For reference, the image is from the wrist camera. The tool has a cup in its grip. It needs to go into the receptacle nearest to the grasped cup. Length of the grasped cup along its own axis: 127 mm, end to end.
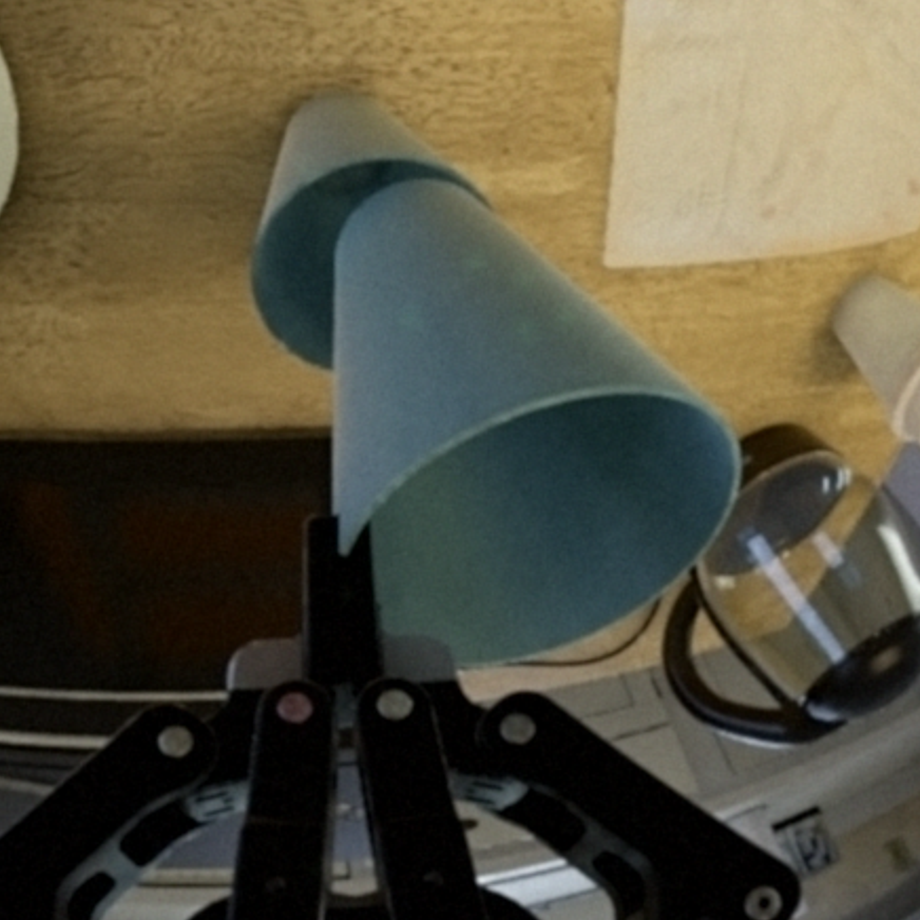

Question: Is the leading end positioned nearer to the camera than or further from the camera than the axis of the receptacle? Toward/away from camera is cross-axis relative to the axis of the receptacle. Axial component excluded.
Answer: Nearer
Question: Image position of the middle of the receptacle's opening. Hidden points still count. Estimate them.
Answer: [380, 275]
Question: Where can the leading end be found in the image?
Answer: [414, 250]
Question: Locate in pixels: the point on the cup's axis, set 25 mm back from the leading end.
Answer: [432, 290]
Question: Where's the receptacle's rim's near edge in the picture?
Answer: [340, 167]
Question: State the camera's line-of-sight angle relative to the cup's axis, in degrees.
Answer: 32
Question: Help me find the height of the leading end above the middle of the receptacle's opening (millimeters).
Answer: 3.1
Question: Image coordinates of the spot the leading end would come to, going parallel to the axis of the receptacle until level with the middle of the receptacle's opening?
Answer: [412, 245]
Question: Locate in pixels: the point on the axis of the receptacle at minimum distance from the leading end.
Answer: [382, 280]
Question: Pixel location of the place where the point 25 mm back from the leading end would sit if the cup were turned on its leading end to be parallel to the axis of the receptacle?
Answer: [430, 290]
